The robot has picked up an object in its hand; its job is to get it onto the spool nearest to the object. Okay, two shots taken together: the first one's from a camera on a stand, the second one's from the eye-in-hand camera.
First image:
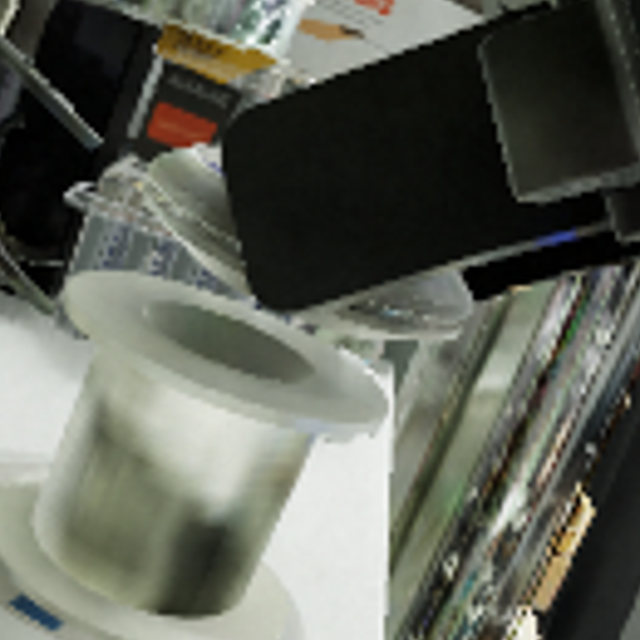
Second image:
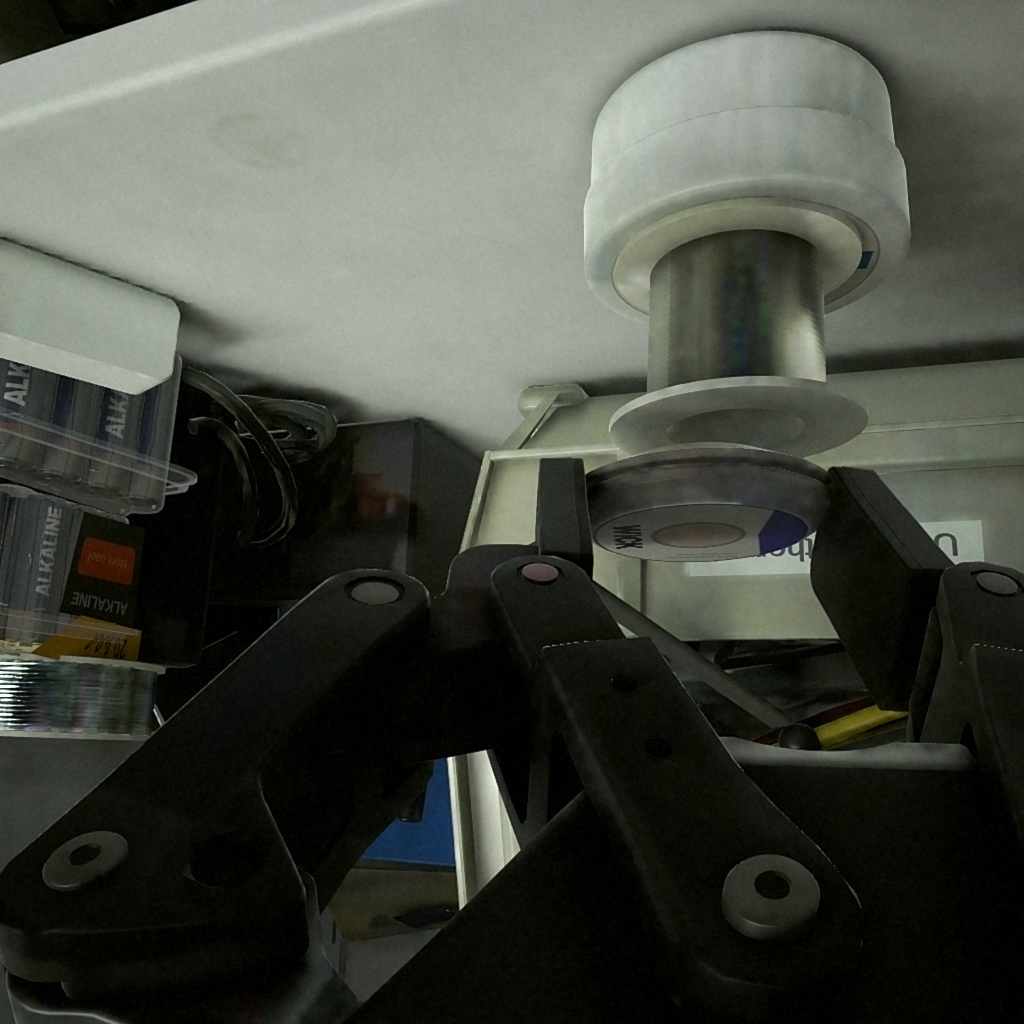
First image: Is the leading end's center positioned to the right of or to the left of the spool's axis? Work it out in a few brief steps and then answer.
Leading end at (289, 286), spool at (227, 338)
Gap along the axis ≈ 7.7 mm
Pushed straight on, it lands at (267, 343)
Its miss has a component of 38.7 px to the right
Scale that way ≈ 8.05 px/mm
Offset = 38.7 / 8.05 = 4.8 mm
Final answer: Right

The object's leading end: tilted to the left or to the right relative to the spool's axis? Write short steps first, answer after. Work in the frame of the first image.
Leading end at (289, 286)
10 mm back along its center line: (322, 214)
If it were straight, that would be at (319, 212)
The difference has a component of 4.1 px to the right
At about 8.11 px/mm, that's 4.1 / 8.11 = 0.5 mm
Its back end leans asin(0.5 / 10) = 3° that way, so its leading end points to the left
Final answer: Left

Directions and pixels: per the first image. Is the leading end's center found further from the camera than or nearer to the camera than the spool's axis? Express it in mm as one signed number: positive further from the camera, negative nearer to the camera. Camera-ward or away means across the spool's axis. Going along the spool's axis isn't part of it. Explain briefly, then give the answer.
The first image: leading end at (289, 286), spool at (227, 338)
The second image: leading end at (697, 470), spool at (735, 432)
Let g be the gap along the axis, d the offset away from the first image's camera, and s the offset to the right in the first image
s ≈ 4.8 mm
In the first image it looks 8.7 mm out along the axis: 0.97 g + 0.24 d = 8.7
In the second image it looks -6.3 mm across the axis (right is positive): -0.97 d - 0.25 s = -6.3
Solving: g = 7.7 mm, d = 5.3 mm
Final answer: +5.3

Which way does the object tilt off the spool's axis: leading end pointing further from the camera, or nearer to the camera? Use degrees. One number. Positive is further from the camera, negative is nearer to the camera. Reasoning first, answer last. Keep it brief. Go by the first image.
If it were straight, the object would be seen about 80° from end-on
It's seen about 77° from end-on
Its back end leans 80 - 77 = 3° nearer to the camera, so its leading end points further from the camera
Final answer: +3
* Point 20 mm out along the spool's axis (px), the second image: (736, 546)
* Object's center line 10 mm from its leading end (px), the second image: (700, 527)
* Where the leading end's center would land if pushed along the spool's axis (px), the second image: (697, 427)
